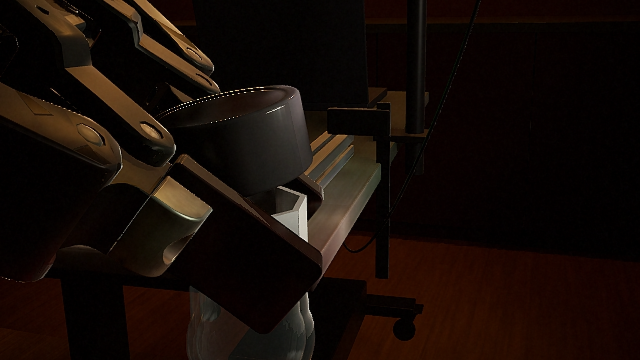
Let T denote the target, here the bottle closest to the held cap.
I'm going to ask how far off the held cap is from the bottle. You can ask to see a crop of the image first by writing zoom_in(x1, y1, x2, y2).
zoom_in(90, 10, 370, 290)
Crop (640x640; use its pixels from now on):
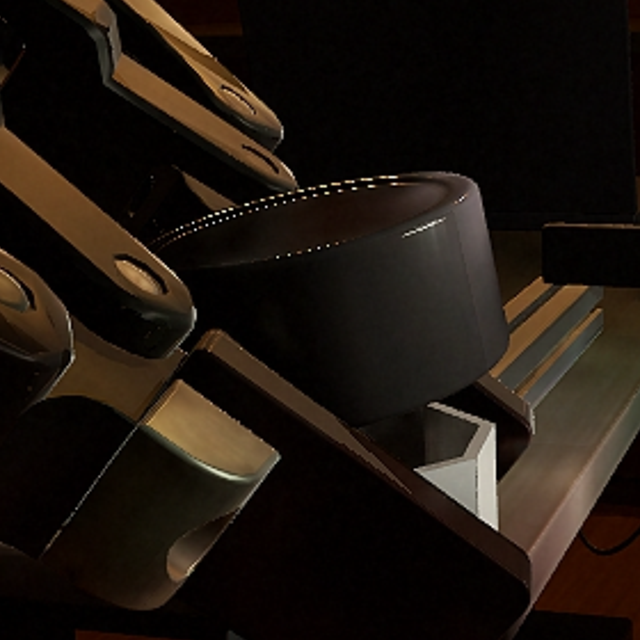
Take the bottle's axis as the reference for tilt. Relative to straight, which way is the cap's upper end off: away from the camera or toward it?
Its upper end is off toward the camera.
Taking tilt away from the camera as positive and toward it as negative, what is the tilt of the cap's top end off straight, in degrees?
-2°
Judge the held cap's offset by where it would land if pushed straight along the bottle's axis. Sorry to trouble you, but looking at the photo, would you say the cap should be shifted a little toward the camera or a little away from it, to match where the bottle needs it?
toward
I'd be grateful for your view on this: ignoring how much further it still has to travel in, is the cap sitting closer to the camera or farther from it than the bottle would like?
farther
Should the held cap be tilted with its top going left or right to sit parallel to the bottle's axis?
right
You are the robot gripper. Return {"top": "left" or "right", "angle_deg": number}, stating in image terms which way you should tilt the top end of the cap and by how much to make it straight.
{"top": "right", "angle_deg": 11}
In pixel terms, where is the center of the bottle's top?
(347, 437)
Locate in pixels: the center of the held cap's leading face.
(341, 379)
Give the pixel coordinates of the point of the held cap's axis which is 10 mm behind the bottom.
(317, 286)
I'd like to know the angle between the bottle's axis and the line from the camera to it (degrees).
73
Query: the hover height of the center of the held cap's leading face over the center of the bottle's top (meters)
0.005
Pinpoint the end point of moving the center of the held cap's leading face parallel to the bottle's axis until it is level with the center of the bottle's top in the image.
(344, 430)
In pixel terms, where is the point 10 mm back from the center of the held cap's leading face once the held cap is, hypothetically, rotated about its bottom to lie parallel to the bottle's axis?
(336, 283)
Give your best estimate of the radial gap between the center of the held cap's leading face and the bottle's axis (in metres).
0.003
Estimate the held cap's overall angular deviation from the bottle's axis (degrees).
11
